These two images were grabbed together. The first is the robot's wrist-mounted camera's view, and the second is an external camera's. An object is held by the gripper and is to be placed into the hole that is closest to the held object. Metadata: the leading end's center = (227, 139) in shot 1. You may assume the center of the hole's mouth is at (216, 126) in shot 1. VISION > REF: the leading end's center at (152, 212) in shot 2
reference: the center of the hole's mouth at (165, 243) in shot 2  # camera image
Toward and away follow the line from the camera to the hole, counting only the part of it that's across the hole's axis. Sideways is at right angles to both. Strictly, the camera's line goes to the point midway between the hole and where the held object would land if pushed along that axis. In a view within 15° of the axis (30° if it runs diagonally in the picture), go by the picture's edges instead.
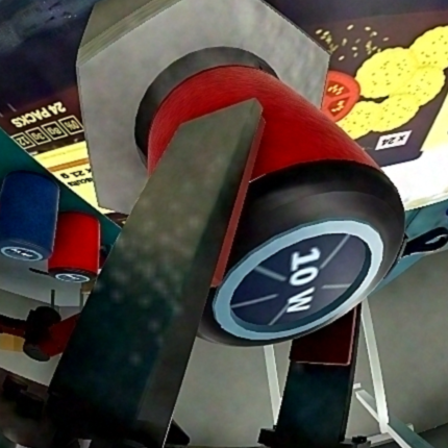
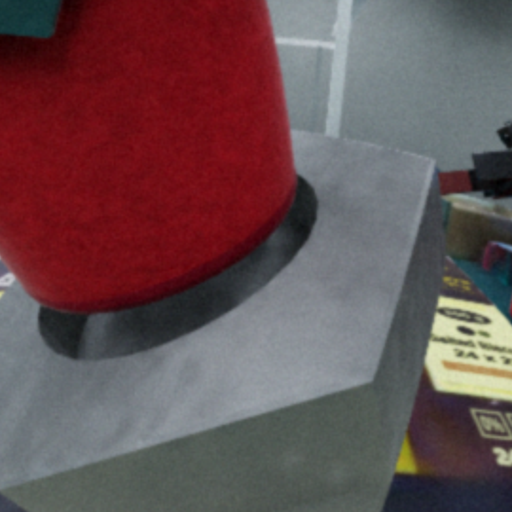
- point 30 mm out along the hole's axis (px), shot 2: (109, 143)
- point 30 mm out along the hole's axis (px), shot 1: (241, 156)
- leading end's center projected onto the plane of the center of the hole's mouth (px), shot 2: (164, 234)

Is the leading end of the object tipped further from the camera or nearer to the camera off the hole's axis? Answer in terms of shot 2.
further

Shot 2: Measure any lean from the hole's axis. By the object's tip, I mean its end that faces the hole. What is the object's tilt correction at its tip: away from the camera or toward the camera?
The tip needs 6° toward the camera.

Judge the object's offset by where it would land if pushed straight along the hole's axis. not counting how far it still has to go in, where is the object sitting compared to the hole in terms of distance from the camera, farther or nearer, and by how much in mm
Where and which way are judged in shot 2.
farther, 5 mm

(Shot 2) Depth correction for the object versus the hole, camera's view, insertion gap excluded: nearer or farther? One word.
nearer
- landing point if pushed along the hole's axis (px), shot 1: (221, 133)
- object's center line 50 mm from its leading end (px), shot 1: (260, 204)
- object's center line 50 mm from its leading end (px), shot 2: (76, 33)

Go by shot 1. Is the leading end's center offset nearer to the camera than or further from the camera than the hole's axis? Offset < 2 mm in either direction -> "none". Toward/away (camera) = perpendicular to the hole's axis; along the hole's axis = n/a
further
